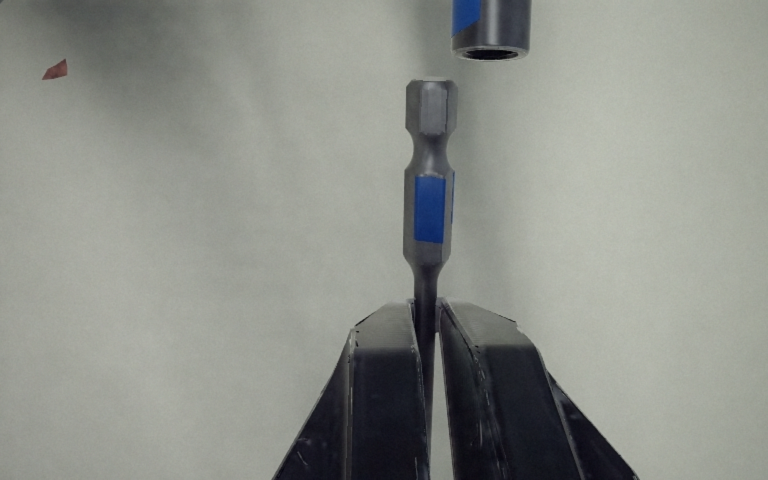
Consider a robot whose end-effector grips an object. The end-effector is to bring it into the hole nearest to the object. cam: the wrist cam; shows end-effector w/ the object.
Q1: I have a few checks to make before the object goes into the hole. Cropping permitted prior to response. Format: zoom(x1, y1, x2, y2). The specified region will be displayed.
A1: zoom(300, 20, 570, 290)
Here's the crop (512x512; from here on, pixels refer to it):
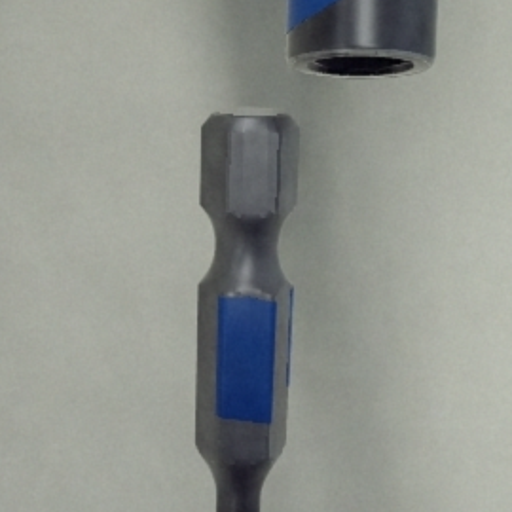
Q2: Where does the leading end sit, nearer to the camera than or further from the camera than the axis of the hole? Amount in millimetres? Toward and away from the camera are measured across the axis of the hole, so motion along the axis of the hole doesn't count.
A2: 2 mm further
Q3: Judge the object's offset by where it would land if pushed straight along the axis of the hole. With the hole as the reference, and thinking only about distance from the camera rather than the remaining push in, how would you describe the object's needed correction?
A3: Closer to the camera
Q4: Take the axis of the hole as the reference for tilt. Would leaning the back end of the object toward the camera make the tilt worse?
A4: No
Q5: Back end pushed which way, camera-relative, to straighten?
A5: Toward the camera.
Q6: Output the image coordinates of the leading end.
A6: (251, 111)
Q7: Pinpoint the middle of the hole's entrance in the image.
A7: (360, 66)
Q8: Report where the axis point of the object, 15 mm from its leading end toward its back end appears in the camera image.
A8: (244, 314)
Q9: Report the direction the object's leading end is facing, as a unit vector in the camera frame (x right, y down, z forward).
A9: [0.01, -0.94, -0.34]
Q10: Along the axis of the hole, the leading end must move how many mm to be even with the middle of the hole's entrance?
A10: 3 mm
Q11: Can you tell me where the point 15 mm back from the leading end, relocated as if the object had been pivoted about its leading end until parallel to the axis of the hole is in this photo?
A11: (244, 322)
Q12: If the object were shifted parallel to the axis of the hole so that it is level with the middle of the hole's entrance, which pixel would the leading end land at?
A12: (252, 69)
